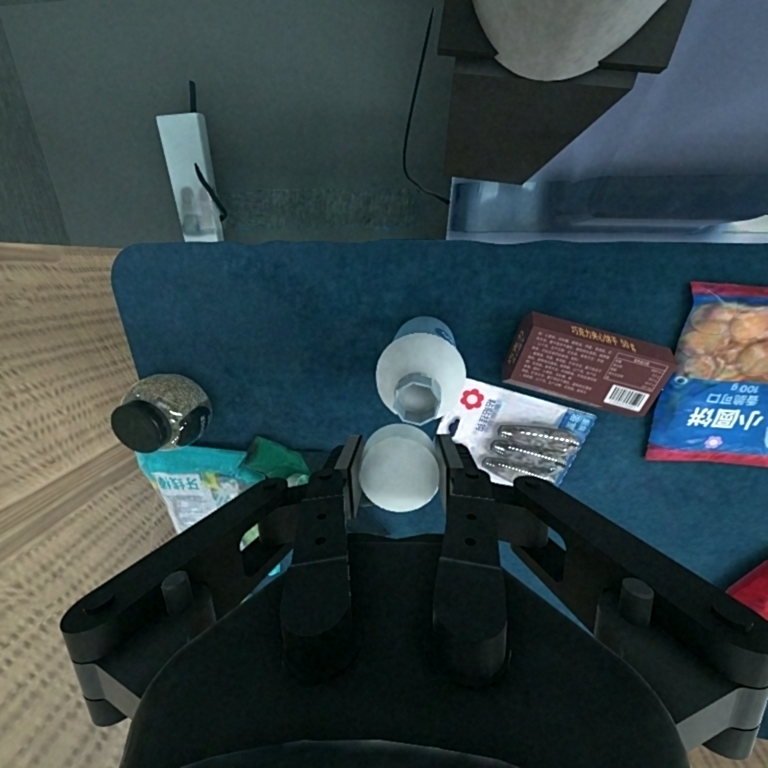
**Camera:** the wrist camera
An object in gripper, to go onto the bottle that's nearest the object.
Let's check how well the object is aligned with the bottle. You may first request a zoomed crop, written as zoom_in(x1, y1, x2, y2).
zoom_in(320, 350, 490, 520)
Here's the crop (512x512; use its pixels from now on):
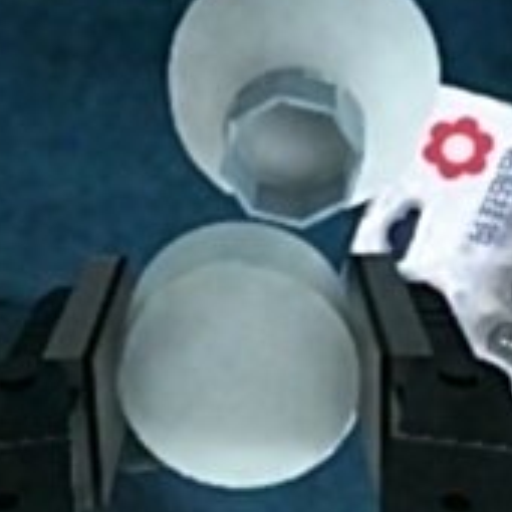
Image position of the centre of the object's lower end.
(239, 328)
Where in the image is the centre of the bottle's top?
(290, 163)
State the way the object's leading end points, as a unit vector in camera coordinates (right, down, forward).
[0.05, -0.19, 0.98]
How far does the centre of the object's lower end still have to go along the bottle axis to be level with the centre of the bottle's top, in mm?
50.0 mm
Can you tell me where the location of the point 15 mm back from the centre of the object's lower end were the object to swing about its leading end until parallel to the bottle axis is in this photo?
(228, 388)
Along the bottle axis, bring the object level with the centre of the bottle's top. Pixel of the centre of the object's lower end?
(264, 189)
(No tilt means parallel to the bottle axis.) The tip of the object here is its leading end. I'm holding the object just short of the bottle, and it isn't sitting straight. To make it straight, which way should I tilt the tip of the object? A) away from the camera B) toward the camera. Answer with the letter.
B
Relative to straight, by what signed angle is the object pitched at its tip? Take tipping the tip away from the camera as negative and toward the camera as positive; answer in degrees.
-11°
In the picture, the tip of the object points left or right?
left
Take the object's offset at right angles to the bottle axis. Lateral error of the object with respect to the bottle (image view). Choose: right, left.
Left
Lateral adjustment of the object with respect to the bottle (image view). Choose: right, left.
Right
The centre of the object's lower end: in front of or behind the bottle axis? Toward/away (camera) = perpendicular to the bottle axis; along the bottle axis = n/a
behind
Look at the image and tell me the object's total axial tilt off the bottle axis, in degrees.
12°
